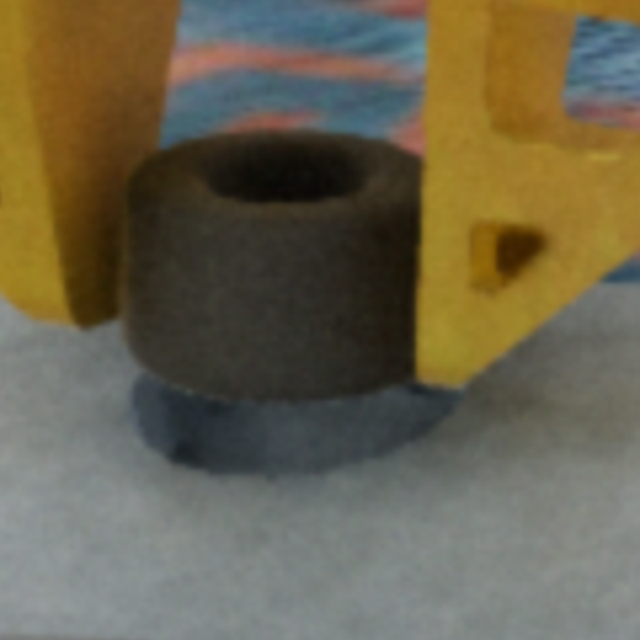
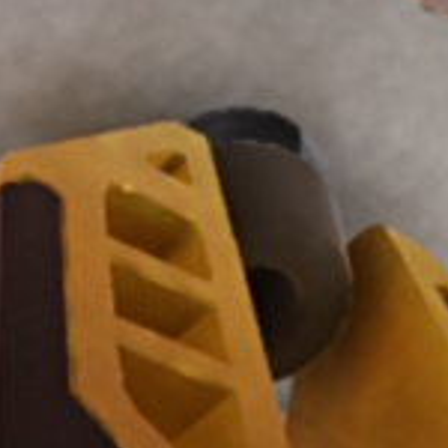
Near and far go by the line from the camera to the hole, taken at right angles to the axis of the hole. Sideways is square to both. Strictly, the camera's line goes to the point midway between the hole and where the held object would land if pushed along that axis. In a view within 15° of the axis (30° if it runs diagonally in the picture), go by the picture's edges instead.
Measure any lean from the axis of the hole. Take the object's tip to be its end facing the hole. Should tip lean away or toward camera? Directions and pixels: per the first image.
away
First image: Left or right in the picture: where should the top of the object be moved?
Left
